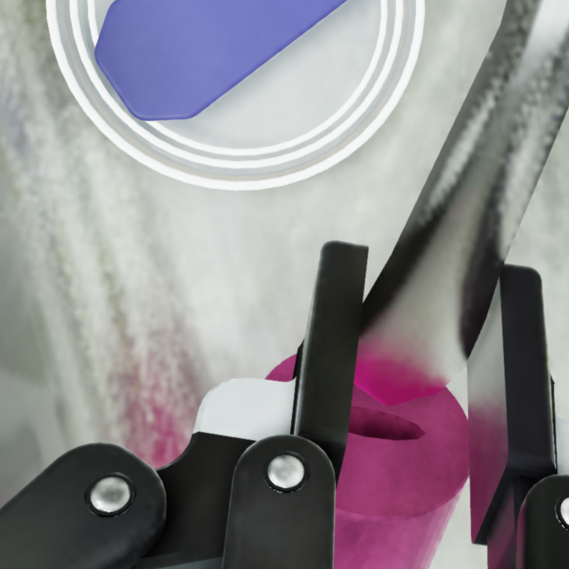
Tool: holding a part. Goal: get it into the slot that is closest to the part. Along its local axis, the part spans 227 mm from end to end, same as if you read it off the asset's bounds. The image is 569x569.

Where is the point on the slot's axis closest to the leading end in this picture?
(384, 363)
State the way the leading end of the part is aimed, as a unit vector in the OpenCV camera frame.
[-0.16, 0.56, 0.81]
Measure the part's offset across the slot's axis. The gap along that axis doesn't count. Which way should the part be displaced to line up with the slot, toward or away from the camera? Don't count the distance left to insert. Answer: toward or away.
away
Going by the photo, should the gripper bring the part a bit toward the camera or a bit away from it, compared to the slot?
A bit away from the camera, 6 mm.
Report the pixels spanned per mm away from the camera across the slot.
3.7
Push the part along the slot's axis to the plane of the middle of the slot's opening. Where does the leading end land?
(370, 449)
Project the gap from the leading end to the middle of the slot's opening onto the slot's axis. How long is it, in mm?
16 mm
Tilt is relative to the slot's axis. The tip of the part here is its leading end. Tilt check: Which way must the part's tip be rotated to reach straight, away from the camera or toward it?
The tip must be rotated 21° toward the camera.
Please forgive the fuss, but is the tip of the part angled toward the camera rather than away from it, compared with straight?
No
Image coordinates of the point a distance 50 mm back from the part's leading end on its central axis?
(453, 249)
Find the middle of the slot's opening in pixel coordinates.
(365, 422)
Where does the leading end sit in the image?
(389, 390)
